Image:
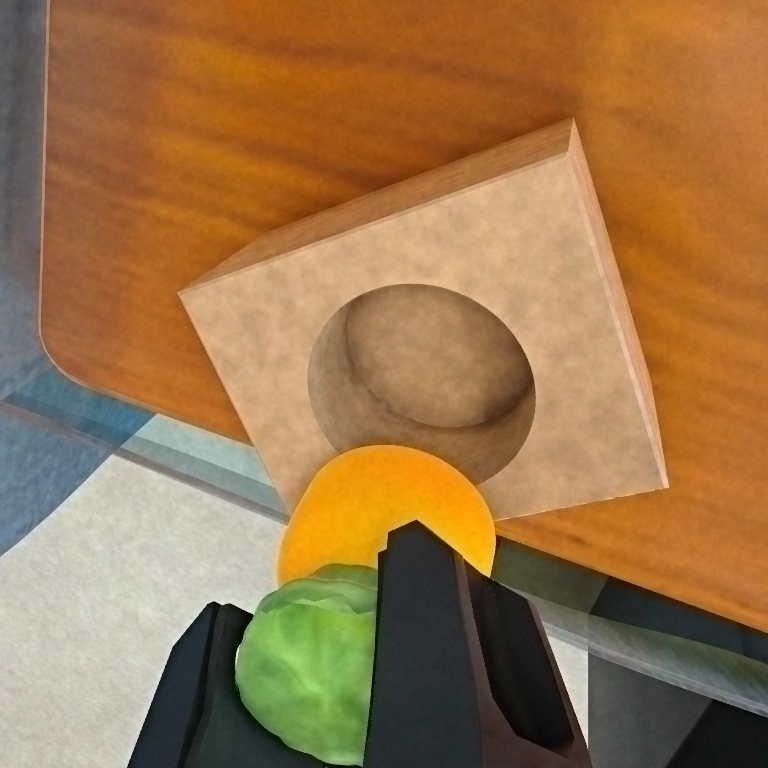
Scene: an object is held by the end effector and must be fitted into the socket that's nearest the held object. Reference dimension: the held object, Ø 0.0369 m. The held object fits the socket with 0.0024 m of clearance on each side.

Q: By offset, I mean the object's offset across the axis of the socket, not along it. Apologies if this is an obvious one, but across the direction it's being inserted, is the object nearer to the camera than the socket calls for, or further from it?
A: further
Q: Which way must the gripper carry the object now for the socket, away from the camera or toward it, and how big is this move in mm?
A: Toward the camera, 25.1 mm.
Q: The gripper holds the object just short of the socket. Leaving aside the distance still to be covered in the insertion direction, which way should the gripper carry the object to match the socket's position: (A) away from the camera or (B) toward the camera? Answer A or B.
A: B
